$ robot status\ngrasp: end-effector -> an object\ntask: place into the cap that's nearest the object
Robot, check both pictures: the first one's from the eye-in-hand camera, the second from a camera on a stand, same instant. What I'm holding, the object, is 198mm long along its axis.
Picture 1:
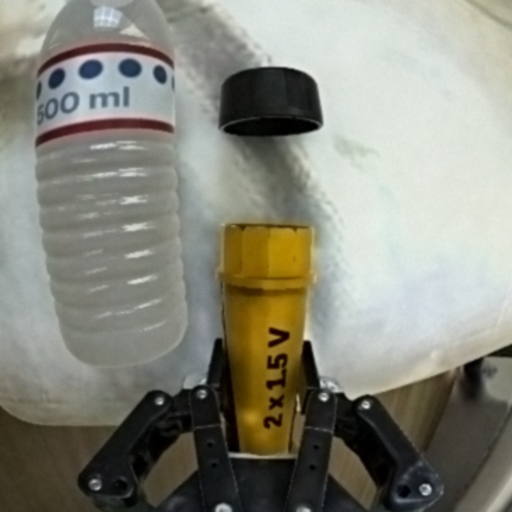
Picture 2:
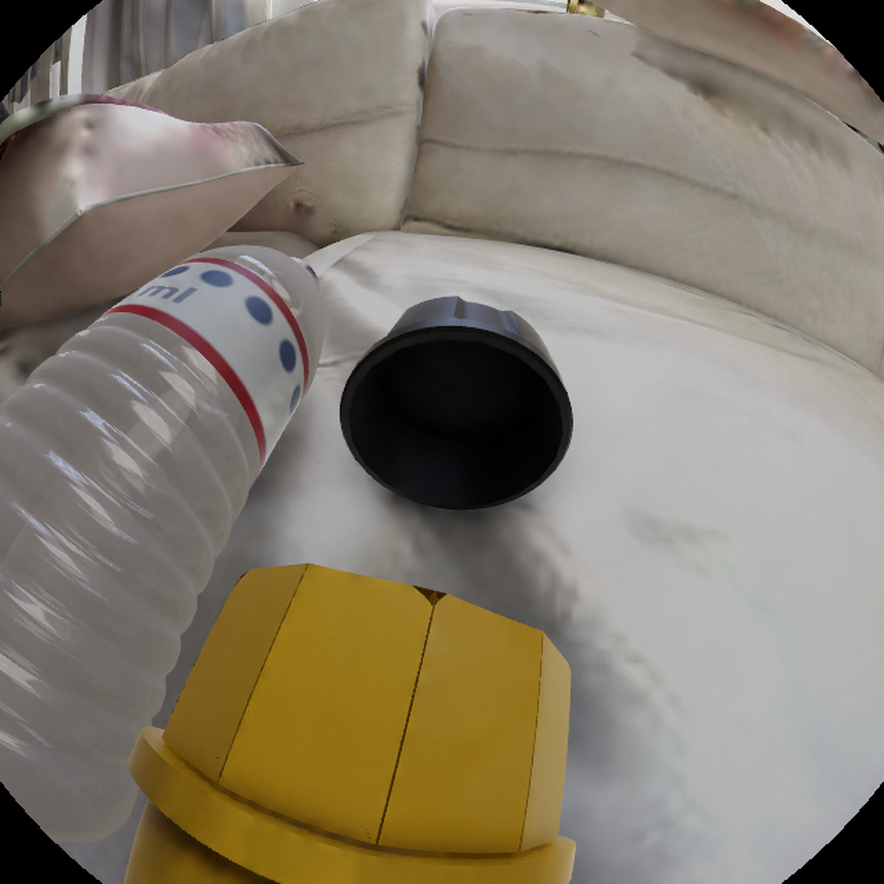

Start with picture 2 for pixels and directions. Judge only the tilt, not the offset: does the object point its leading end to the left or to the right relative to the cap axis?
right
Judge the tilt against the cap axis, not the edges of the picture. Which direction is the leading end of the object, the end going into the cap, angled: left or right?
right
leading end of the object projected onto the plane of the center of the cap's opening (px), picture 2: (433, 425)
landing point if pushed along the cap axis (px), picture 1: (263, 126)
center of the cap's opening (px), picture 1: (270, 128)
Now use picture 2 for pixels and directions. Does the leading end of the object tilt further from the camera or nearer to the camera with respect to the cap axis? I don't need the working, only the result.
further
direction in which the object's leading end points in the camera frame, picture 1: [0.03, -0.98, -0.21]
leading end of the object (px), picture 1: (267, 225)
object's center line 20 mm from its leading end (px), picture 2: (355, 797)
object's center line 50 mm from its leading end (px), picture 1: (264, 322)
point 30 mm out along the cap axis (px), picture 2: (441, 556)
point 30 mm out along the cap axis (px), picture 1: (273, 186)
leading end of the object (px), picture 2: (393, 658)
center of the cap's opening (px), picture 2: (454, 437)
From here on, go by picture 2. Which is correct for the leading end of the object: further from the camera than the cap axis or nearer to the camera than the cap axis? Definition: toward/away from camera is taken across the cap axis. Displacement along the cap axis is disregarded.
nearer
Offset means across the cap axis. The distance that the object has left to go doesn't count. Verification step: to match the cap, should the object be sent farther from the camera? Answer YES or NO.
YES
